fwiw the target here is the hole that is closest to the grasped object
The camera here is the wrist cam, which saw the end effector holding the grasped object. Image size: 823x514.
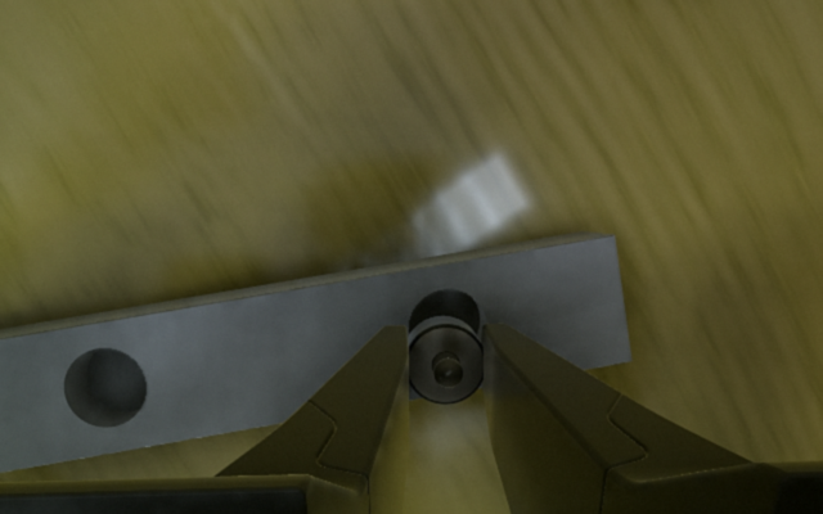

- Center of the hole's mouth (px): (448, 328)
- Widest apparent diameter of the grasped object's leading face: 77 px
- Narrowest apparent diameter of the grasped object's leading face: 75 px
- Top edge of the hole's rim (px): (448, 289)
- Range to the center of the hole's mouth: 12.0 cm
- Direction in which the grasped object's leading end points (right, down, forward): [-0.03, -0.09, 1.00]
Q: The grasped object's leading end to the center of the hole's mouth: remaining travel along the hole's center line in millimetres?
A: Can't tell exactly from nearly end-on: roughly 0 to 10 mm. A look from the side would help.
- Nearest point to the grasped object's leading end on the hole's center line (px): (449, 331)
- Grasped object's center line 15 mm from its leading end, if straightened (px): (451, 373)
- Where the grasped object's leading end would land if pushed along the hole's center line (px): (440, 349)
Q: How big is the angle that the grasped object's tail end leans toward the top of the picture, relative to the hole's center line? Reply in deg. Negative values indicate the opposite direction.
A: -1
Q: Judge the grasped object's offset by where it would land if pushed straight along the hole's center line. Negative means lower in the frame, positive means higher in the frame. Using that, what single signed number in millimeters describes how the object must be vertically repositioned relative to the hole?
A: +4.1 mm
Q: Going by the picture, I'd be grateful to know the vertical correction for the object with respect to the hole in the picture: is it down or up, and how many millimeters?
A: Up, 4.1 mm
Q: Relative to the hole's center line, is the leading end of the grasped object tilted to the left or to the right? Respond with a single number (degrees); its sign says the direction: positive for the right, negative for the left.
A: 1
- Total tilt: 2°
